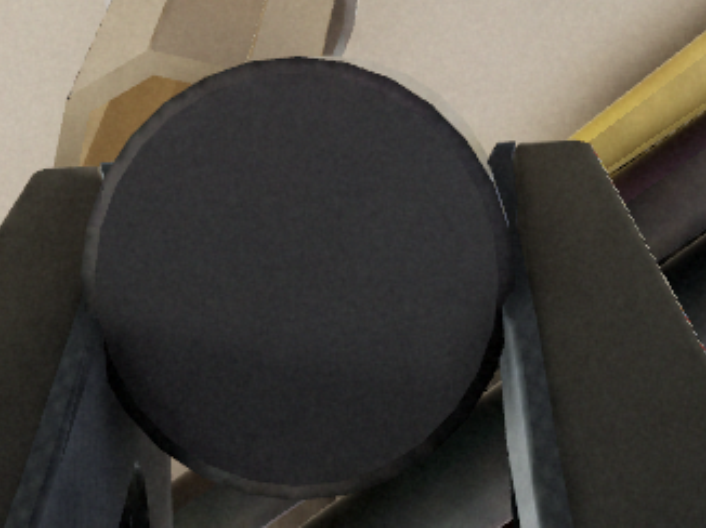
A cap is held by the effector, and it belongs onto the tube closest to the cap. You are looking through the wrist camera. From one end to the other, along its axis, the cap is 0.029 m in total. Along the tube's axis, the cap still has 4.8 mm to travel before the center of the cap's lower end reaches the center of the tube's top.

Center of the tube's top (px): (173, 169)
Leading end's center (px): (332, 230)
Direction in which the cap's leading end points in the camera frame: [0.07, 0.14, 0.99]
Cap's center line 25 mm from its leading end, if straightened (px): (286, 487)
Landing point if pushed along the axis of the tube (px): (339, 191)
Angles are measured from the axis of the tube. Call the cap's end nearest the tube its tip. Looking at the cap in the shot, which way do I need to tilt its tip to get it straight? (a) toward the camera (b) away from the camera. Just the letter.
a
